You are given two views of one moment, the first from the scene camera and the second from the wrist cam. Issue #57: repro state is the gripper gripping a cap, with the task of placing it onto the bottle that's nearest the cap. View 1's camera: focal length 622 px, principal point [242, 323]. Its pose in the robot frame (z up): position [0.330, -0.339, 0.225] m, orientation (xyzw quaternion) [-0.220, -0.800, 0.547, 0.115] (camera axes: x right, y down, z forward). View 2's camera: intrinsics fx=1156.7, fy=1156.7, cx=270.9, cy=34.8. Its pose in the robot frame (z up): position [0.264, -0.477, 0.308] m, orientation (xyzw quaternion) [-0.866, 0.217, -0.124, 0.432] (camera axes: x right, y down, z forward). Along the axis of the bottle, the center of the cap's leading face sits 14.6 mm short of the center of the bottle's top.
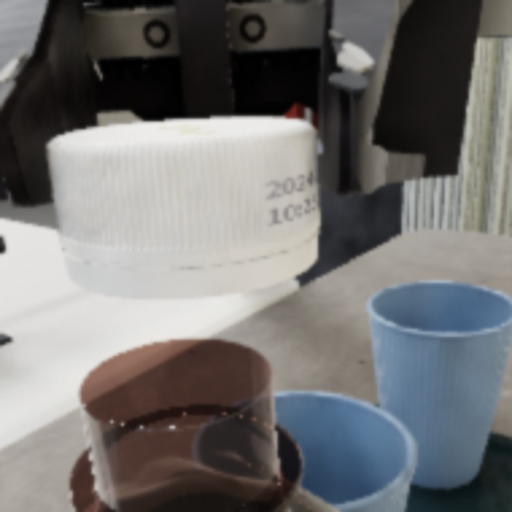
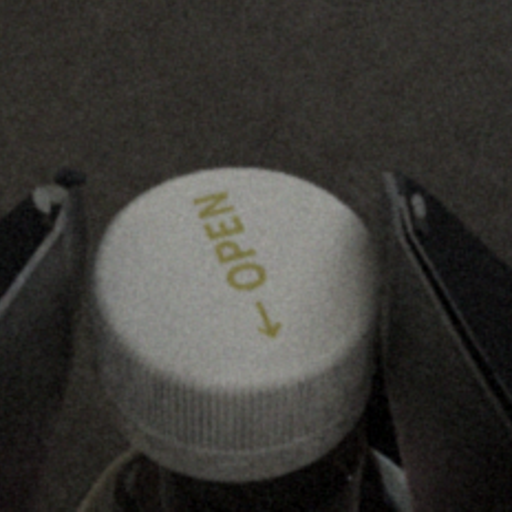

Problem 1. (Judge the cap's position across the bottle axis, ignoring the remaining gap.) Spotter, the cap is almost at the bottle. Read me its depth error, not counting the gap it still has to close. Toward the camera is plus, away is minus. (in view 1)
-2 mm
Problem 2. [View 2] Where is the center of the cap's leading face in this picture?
[235, 358]
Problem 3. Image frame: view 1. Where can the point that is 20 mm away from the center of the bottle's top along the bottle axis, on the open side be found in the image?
[159, 220]
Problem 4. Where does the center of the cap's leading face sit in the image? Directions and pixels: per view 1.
[193, 258]
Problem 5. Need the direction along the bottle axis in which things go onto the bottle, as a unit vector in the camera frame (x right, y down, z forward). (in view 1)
[0.06, 0.92, 0.38]
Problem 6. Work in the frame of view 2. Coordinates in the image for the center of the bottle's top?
[262, 422]
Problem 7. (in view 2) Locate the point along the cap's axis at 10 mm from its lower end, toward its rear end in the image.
[236, 297]
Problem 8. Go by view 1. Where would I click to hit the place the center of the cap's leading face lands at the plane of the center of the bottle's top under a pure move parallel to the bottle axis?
[203, 366]
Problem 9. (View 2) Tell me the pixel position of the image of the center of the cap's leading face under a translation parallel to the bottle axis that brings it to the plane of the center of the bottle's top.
[234, 438]
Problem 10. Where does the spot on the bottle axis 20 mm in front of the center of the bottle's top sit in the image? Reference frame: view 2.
[267, 310]
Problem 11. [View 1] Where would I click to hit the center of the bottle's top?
[176, 375]
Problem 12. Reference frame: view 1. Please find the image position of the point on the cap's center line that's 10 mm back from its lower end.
[186, 174]
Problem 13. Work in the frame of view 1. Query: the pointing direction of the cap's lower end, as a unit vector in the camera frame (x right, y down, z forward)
[0.05, 0.93, 0.37]
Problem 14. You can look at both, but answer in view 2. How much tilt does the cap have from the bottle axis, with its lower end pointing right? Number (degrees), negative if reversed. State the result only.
0
